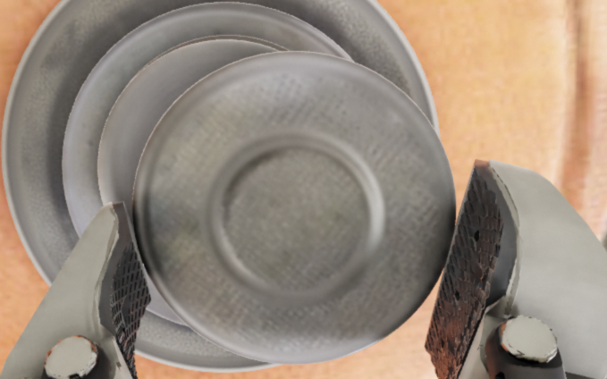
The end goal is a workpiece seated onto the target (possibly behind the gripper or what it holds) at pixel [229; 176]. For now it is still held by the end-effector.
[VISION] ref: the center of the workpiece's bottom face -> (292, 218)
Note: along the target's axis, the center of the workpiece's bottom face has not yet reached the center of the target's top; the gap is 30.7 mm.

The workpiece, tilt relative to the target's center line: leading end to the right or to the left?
right
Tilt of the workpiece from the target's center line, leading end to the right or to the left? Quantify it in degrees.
right, 4°
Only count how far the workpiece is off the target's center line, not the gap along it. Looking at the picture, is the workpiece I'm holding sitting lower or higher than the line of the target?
lower
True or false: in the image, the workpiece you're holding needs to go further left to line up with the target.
True
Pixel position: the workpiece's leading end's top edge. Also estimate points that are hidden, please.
(293, 51)
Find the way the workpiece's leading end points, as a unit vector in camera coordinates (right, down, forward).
[0.03, -0.28, 0.96]
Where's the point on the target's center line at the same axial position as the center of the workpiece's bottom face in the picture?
(224, 193)
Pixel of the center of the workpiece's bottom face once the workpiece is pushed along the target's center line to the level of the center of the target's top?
(285, 196)
